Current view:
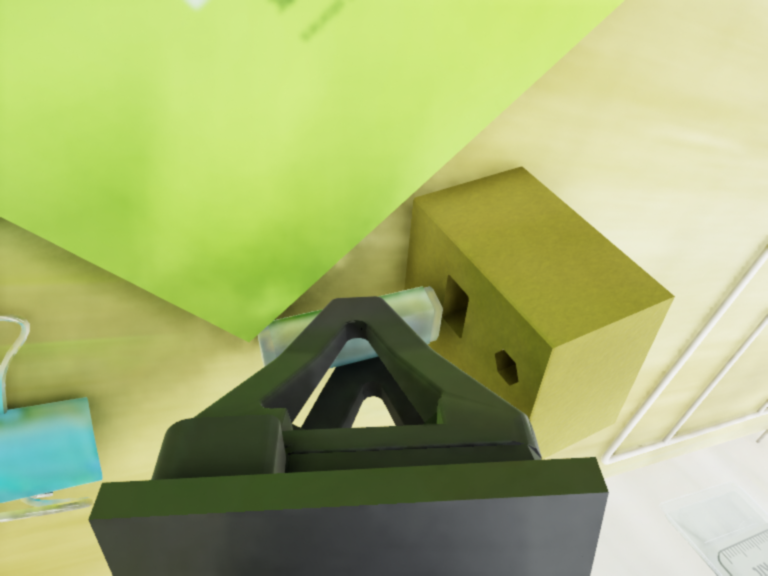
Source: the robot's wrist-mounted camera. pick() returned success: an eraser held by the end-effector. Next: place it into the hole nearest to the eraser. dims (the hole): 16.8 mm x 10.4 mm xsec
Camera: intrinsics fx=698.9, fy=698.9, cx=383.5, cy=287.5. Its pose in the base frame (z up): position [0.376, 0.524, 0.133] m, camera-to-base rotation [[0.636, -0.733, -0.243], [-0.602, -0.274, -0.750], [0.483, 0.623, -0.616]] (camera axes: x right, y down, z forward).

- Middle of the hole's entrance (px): [454, 307]
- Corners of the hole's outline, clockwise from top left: [448, 273], [469, 297], [461, 339], [441, 316]
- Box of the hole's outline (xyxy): [441, 273, 469, 339]
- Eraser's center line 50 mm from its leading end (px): [263, 354]
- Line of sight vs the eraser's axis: 73 degrees
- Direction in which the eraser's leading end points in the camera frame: [0.95, -0.21, 0.24]
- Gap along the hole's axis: 0.21 cm
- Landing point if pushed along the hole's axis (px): [441, 310]
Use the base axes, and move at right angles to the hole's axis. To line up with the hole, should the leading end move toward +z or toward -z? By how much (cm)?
+z, 0.55 cm
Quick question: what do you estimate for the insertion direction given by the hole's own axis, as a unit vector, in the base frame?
[0.68, -0.73, 0.00]
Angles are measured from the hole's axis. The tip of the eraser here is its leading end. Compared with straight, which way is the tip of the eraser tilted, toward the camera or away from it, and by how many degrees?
Toward the camera, 8°
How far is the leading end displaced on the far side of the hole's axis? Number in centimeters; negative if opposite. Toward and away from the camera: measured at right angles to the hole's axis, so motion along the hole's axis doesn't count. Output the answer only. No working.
0.85
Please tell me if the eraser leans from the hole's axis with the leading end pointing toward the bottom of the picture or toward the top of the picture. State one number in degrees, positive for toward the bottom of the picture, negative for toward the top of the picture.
7
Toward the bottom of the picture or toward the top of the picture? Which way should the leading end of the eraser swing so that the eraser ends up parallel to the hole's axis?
Up
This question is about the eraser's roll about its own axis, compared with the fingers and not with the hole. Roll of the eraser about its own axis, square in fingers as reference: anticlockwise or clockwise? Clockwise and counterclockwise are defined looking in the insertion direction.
Clockwise
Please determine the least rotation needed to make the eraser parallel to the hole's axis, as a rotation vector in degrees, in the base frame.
[8, 7, -2]
